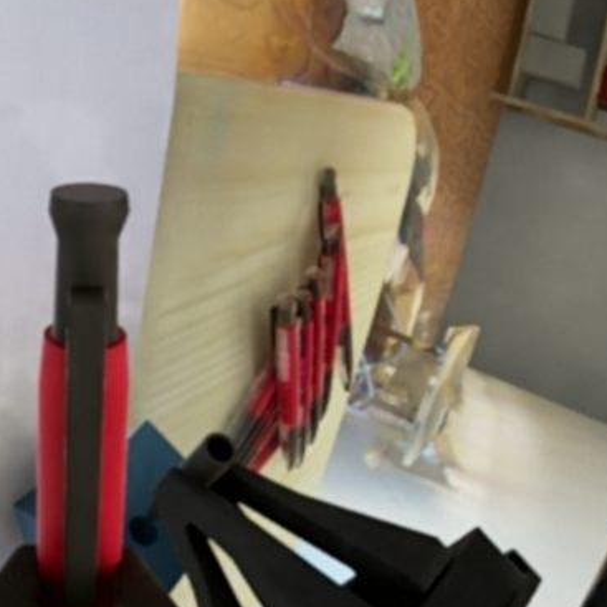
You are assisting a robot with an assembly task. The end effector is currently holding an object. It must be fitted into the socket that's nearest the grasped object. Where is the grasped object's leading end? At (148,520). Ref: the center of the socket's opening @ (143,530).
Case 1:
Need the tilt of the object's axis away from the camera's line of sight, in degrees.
32
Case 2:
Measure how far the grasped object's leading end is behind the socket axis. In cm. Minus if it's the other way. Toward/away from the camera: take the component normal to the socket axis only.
0.4
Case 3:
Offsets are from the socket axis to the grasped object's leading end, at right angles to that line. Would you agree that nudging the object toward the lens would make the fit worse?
No
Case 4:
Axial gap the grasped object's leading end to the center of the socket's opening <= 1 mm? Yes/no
Yes
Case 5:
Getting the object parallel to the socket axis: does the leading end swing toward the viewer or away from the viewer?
Toward
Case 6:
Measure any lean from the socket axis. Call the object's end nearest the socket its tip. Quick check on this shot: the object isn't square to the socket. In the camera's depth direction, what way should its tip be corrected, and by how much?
Toward the camera, 11°
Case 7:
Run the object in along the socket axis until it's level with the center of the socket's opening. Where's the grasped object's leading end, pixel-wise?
(147,521)
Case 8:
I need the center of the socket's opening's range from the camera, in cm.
26.6 cm
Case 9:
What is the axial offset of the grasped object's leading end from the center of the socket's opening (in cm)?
0.0
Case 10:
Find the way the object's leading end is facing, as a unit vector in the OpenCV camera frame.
[-0.33, 0.56, 0.76]
